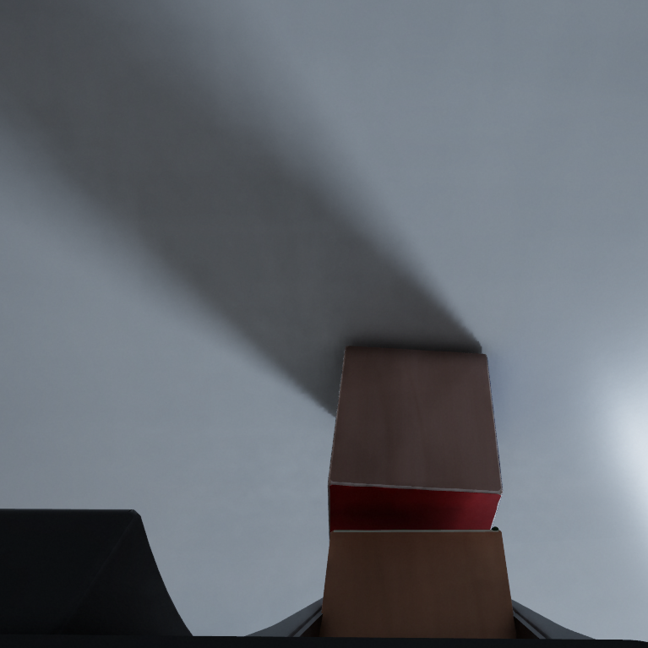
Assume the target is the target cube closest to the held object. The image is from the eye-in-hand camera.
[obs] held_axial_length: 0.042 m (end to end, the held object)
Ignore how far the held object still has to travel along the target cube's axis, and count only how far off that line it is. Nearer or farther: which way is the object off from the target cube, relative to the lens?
Farther
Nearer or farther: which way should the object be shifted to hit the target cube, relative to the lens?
Nearer
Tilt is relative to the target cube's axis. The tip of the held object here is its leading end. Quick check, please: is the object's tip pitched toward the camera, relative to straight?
No
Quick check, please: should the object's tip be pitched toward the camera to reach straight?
Yes
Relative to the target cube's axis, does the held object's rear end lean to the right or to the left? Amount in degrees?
1° right
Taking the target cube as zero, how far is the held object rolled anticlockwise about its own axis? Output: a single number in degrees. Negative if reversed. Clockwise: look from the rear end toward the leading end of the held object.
5
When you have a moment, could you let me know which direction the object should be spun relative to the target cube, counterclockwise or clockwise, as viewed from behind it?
Clockwise
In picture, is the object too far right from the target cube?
Yes
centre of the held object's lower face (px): [416, 574]
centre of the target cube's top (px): [409, 531]
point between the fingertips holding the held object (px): [412, 614]
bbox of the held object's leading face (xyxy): [330, 524, 501, 618]
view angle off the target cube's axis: 64°
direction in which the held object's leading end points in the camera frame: [0.01, -0.50, 0.87]
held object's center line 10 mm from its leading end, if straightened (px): [416, 621]
